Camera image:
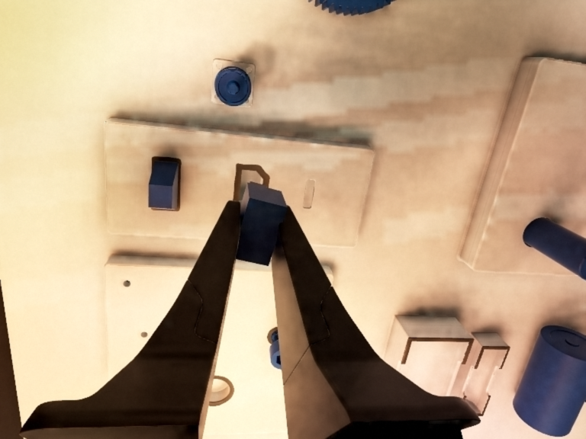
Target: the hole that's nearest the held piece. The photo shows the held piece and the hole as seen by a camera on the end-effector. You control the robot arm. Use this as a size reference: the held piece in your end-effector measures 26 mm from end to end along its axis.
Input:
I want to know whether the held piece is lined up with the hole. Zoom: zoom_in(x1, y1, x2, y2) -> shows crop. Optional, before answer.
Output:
zoom_in(190, 110, 330, 250)
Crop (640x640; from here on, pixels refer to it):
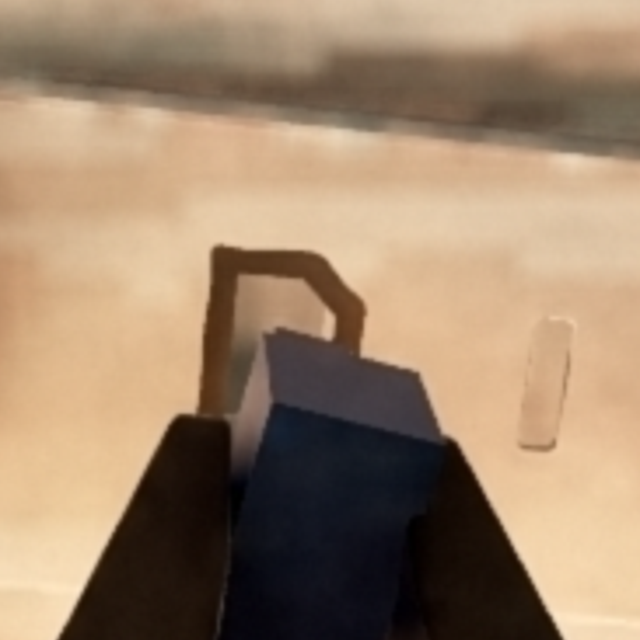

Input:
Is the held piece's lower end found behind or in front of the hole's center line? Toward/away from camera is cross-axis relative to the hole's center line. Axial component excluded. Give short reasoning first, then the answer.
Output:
Leading end at (295, 432), hole at (280, 367)
Gap along the axis ≈ 34.4 mm
Pushed straight in, it lands at (275, 314)
Its miss has a component of 53.6 px toward the viewer
Scale that way ≈ 9.71 px/mm
Offset = 53.6 / 9.71 = 5.5 mm
Answer: in front

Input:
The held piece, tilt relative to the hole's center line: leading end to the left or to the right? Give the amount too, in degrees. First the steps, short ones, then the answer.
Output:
Leading end at (295, 432)
20 mm back along its center line: (311, 527)
If it were straight, that would be at (312, 527)
The difference has a component of 0.7 px to the left
At about 14.21 px/mm, that's 0.7 / 14.21 = 0.0 mm
Its back end leans asin(0.0 / 20) = 0° that way
Answer: 0 degrees
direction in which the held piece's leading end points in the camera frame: [-0.14, -0.37, 0.92]
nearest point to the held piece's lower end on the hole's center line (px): (301, 495)
